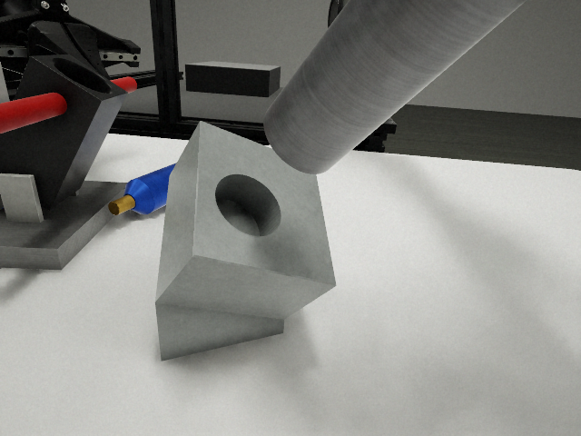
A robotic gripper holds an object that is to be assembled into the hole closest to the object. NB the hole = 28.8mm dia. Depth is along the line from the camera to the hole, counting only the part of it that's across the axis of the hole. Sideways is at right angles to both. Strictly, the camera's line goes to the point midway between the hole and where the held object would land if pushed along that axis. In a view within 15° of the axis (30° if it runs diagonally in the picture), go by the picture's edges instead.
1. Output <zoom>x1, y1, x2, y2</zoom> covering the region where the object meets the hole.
<zoom>130, 0, 470, 340</zoom>
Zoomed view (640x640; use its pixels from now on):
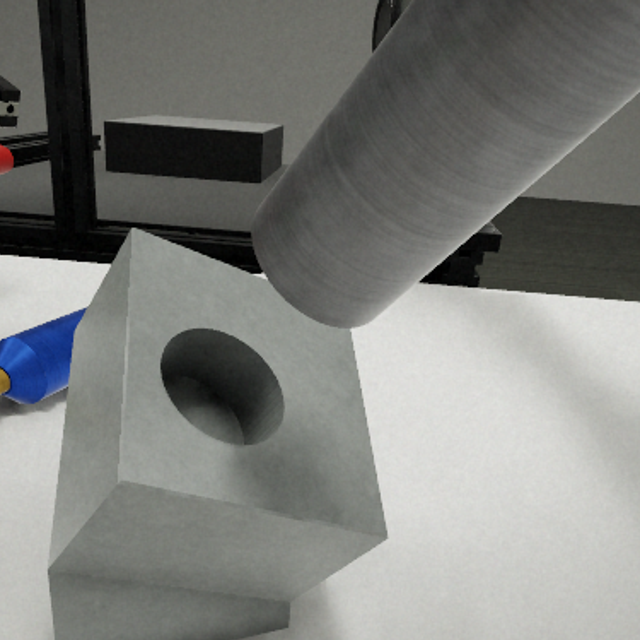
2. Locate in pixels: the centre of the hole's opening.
[225, 384]
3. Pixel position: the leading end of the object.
[318, 263]
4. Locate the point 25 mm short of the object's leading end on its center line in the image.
[406, 168]
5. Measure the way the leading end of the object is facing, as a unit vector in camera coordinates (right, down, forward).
[-0.51, 0.41, 0.76]
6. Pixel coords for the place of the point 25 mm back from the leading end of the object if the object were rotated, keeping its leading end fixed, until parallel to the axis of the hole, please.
[409, 155]
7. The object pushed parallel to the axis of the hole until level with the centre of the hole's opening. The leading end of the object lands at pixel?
[223, 374]
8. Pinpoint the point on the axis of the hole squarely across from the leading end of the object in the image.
[320, 273]
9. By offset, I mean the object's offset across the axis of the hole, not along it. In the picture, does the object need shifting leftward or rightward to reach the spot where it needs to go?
It needs shifting rightward.
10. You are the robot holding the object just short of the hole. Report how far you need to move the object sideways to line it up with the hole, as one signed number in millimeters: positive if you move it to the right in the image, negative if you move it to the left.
+2 mm
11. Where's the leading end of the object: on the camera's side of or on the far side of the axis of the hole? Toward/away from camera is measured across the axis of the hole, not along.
far side
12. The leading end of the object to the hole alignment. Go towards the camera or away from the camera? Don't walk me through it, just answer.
towards
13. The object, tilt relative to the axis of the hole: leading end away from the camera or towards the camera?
away
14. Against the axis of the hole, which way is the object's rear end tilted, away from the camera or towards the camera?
towards
